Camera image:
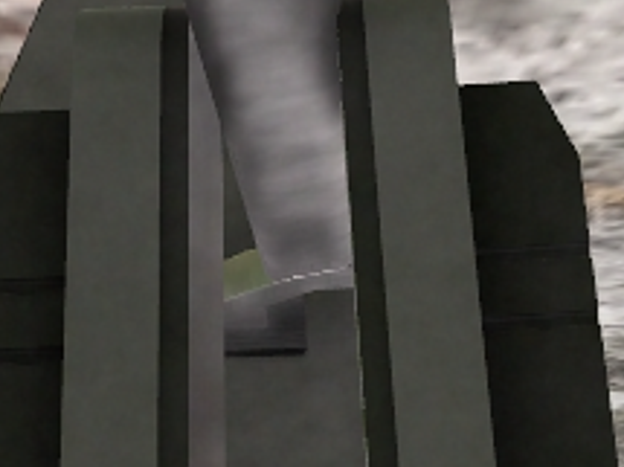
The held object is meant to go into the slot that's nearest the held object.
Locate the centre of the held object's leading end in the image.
[316, 300]

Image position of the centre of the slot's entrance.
[186, 329]

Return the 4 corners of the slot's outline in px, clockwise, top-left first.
[66, 302], [305, 295], [306, 355], [65, 363]

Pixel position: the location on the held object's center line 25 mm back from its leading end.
[307, 246]

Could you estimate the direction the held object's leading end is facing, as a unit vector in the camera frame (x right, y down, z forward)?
[-0.02, 0.27, 0.96]

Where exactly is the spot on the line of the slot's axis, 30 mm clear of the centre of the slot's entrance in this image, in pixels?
[155, 259]

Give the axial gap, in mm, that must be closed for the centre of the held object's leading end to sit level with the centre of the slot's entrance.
Unclear when looking along the axis: probably 0 to 12 mm. A look from the side would help.

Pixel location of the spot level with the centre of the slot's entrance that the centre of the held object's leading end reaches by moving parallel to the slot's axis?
[316, 304]

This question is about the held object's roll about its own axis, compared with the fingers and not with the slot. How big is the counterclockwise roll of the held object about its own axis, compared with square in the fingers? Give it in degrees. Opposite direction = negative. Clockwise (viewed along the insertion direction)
8.0

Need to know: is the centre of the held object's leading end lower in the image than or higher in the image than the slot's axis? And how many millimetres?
Higher, 3 mm

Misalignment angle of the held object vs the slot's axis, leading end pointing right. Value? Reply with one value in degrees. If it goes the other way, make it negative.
0.8

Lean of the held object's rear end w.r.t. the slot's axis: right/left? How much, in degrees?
Left, 0.8 deg

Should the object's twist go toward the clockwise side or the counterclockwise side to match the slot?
clockwise

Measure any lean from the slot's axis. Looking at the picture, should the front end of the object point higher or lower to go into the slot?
lower
